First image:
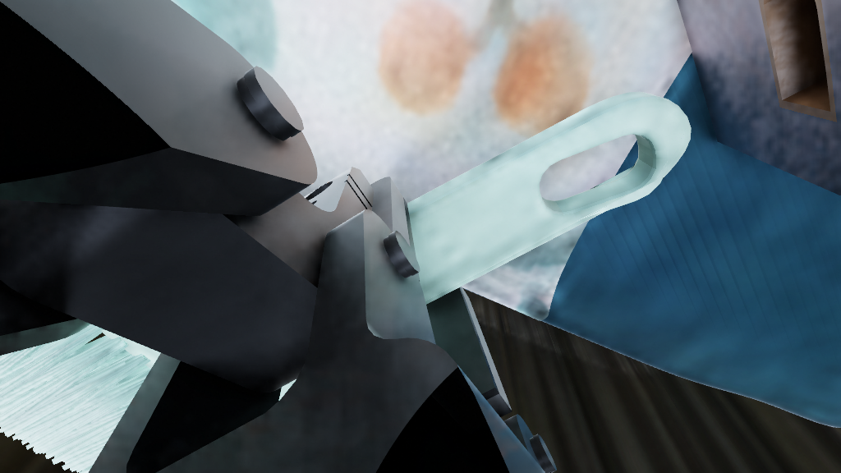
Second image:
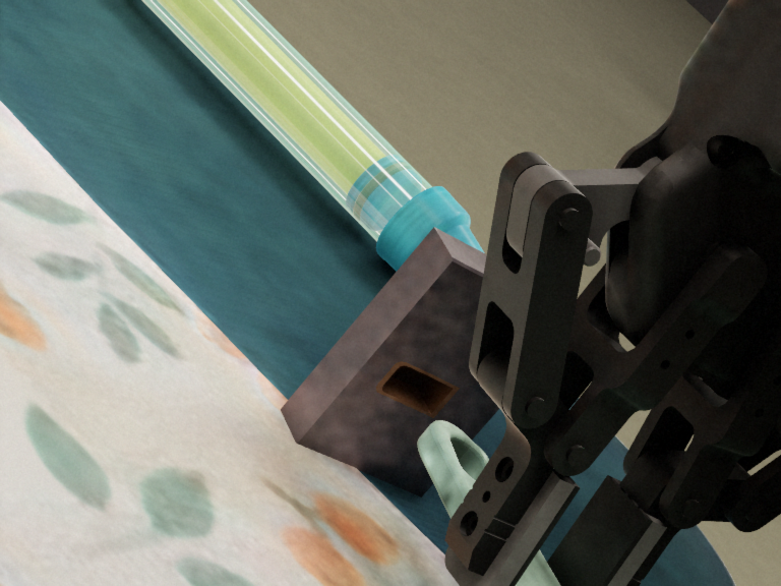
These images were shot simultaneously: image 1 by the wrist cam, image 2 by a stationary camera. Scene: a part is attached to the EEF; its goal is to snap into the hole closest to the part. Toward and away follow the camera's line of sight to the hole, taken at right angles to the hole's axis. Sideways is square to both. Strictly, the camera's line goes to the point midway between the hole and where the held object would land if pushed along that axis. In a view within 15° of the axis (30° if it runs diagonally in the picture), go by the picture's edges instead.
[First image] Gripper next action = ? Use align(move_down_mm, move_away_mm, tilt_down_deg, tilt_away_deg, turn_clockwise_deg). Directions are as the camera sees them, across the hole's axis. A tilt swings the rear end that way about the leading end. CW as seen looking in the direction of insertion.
align(-0.1, -0.4, 1, 3, 1)
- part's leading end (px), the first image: [679, 116]
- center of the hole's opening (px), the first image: [796, 52]
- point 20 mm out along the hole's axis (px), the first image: [667, 122]
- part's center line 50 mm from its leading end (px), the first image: [436, 242]
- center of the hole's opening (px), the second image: [416, 388]
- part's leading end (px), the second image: [439, 431]
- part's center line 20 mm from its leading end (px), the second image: [464, 477]
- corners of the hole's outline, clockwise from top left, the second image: [402, 363], [453, 388], [431, 413], [379, 389]
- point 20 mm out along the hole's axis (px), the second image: [441, 435]
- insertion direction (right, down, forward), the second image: [-0.32, -0.59, 0.74]
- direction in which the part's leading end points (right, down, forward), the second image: [-0.31, -0.55, 0.77]
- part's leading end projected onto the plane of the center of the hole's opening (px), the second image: [416, 390]
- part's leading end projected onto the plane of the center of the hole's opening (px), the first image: [794, 54]
